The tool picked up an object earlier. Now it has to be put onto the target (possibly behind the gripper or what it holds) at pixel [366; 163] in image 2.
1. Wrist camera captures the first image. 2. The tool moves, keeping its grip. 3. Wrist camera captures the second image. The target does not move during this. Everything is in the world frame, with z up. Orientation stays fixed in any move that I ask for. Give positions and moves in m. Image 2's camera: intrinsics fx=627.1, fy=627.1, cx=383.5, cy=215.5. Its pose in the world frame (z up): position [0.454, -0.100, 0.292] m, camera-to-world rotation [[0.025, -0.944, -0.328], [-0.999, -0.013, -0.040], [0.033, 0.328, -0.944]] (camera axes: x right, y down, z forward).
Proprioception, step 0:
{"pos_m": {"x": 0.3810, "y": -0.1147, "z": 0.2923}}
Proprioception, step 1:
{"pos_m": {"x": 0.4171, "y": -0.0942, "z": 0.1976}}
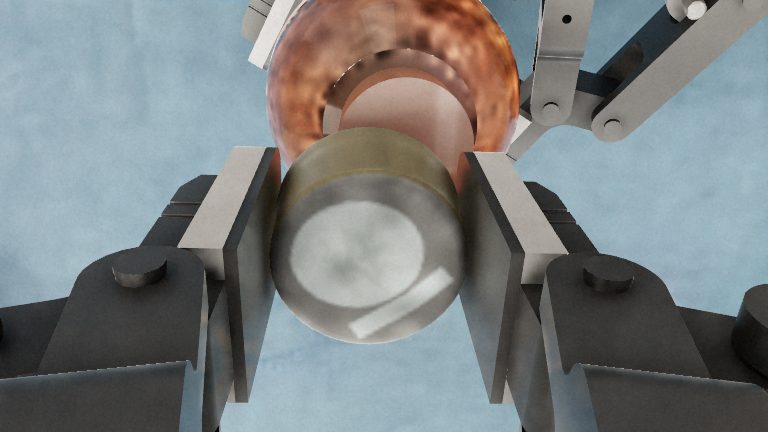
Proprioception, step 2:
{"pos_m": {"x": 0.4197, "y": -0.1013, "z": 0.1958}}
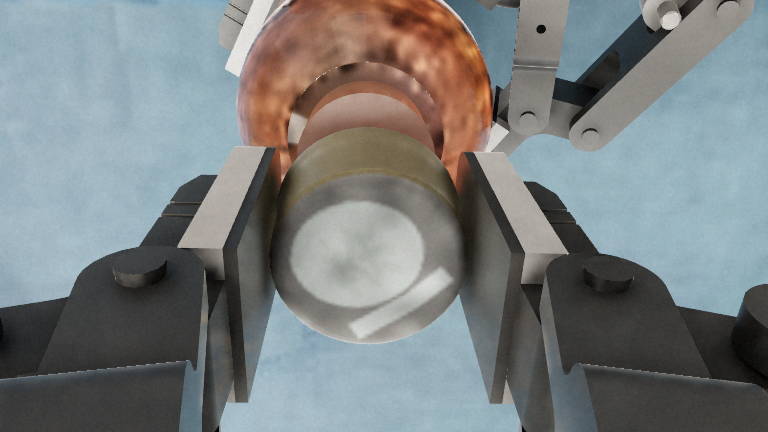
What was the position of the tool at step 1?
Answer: {"x": 0.4171, "y": -0.0942, "z": 0.1976}

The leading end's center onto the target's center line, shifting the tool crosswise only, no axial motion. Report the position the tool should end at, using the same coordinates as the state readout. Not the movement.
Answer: {"x": 0.4264, "y": -0.1009, "z": 0.1958}

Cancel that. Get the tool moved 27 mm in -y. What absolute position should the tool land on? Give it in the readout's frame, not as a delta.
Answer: {"x": 0.4197, "y": -0.1283, "z": 0.1958}
